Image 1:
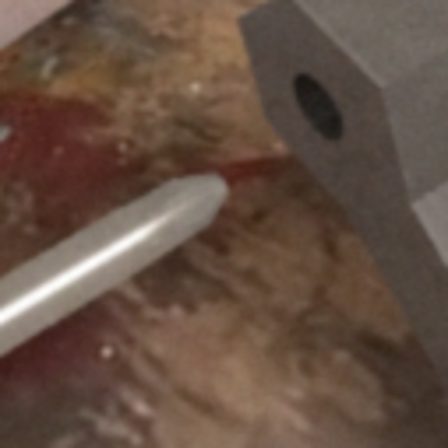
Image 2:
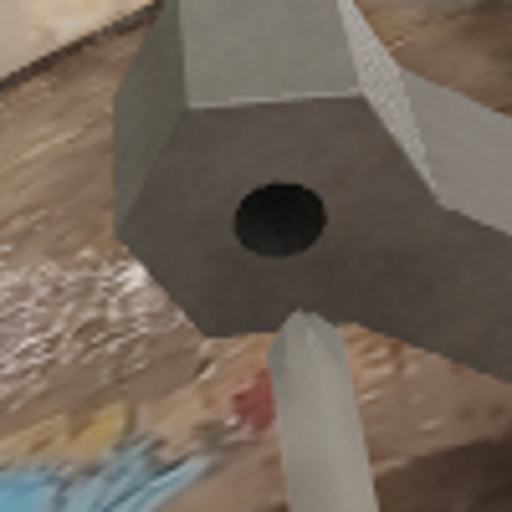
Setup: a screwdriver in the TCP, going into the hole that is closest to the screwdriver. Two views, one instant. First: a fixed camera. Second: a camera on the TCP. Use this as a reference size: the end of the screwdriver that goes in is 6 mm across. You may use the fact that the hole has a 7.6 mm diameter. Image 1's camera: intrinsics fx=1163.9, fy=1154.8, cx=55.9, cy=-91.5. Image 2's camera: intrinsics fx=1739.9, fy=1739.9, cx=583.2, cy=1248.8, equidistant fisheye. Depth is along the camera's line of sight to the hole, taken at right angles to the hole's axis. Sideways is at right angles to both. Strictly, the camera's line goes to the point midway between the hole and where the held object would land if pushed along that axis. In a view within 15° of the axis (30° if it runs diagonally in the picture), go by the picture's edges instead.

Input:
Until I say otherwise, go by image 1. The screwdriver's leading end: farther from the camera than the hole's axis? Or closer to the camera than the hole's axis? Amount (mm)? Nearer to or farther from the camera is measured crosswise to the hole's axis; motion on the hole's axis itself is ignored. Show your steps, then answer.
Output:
Image 1: leading end at (223, 182), hole at (317, 107)
Image 2: leading end at (300, 320), hole at (279, 220)
Let g be the gap along the axis, d the offset away from image 1's camera, and s the offset downward in image 1
s ≈ 1.6 mm
In image 1 it looks 11.7 mm out along the axis: 0.91 g + 0.43 d = 11.7
In image 2 it looks 8.3 mm out along the axis: 0.51 g + 0.75 d + 0.43 s = 8.3
Solving: g = 11.9 mm, d = 2.1 mm
Final answer: Farther, 2.1 mm
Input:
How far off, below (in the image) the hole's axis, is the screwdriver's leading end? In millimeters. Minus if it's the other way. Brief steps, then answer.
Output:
Leading end at (223, 182), hole at (317, 107)
Gap along the axis ≈ 11.9 mm
Pushed straight in, it lands at (318, 125)
Its miss has a component of 16.0 px down in the image
Scale that way ≈ 10.3 px/mm
Offset = 16.0 / 10.3 = 1.6 mm
Final answer: +1.6
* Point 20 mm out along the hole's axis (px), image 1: (151, 205)
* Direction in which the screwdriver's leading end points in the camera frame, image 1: [0.85, -0.42, 0.31]
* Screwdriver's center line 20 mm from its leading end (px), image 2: (327, 475)
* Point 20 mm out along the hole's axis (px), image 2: (302, 351)
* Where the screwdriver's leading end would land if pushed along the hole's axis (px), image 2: (287, 245)
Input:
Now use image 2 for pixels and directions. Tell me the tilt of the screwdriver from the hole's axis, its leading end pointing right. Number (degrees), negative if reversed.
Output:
0
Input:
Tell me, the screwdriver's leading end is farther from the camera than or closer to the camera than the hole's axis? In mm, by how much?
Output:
Farther, 2.6 mm
